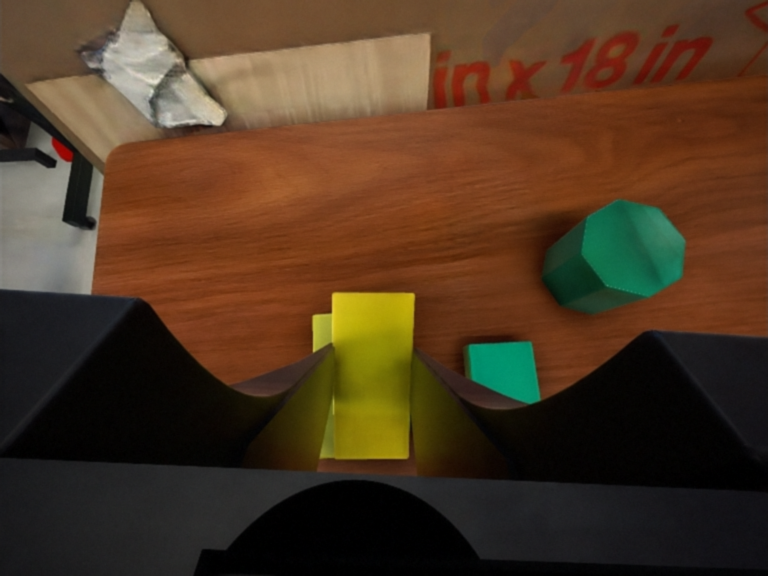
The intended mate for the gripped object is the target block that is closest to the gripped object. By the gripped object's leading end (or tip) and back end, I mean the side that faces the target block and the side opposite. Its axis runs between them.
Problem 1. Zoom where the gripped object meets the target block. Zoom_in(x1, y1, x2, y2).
zoom_in(200, 256, 520, 576)
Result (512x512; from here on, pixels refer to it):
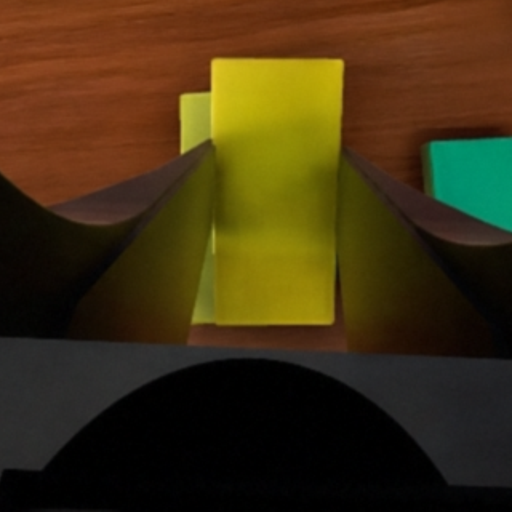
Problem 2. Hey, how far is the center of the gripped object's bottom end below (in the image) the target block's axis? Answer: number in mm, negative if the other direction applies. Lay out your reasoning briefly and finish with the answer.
Leading end at (276, 196), target block at (234, 200)
Gap along the axis ≈ 7.3 mm
Pushed straight on, it lands at (278, 195)
Its miss has a component of 4.5 px up in the image
Scale that way ≈ 3.84 px/mm
Offset = 4.5 / 3.84 = 1.2 mm
Answer: -1.2
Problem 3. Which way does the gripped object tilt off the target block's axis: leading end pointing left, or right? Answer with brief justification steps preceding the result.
Leading end at (276, 196)
20 mm back along its center line: (277, 196)
If it were straight, that would be at (270, 197)
The difference has a component of 6.8 px right
At about 4.5 px/mm, that's 6.8 / 4.5 = 1.5 mm
Its back end leans asin(1.5 / 20) = 4° that way, so its leading end points left
Answer: Left
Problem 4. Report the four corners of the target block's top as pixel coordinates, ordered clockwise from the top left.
(178, 91), (283, 85), (295, 320), (180, 326)
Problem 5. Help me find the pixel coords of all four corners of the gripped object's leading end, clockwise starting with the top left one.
(222, 80), (331, 81), (335, 323), (214, 324)
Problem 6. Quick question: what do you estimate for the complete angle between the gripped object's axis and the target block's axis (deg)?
4 deg
